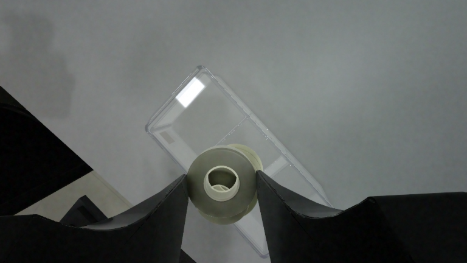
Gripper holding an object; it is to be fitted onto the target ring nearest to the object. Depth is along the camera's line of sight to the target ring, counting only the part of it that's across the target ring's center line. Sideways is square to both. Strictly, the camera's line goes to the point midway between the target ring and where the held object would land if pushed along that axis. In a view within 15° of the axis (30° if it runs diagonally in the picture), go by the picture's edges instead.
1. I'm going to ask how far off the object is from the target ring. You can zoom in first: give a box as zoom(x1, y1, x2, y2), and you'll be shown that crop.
zoom(140, 80, 310, 250)
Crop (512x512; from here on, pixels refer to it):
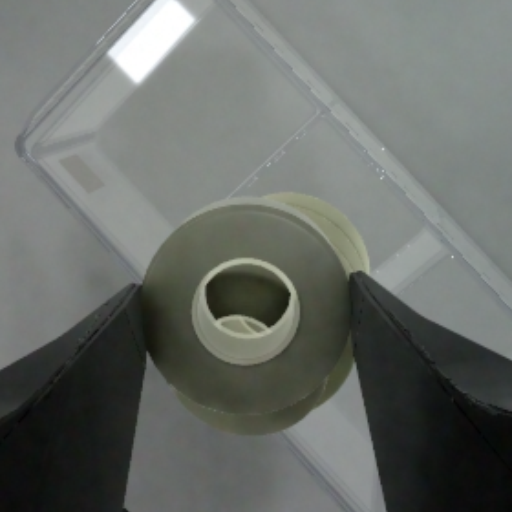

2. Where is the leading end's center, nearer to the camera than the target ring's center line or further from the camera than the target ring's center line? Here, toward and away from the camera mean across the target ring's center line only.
Nearer

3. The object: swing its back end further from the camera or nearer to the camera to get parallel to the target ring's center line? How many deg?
13° further

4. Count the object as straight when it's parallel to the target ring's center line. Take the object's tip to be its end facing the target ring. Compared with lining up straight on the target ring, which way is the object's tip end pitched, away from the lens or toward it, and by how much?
Away from the lens, 13°

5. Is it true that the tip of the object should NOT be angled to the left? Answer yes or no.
yes
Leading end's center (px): (248, 291)
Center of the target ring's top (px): (240, 357)
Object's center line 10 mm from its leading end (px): (246, 302)
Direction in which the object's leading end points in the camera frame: [-0.02, -0.04, 1.00]
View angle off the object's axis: 15°
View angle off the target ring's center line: 31°
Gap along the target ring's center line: 7.6 mm
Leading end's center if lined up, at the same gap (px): (232, 371)
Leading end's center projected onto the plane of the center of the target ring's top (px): (255, 280)
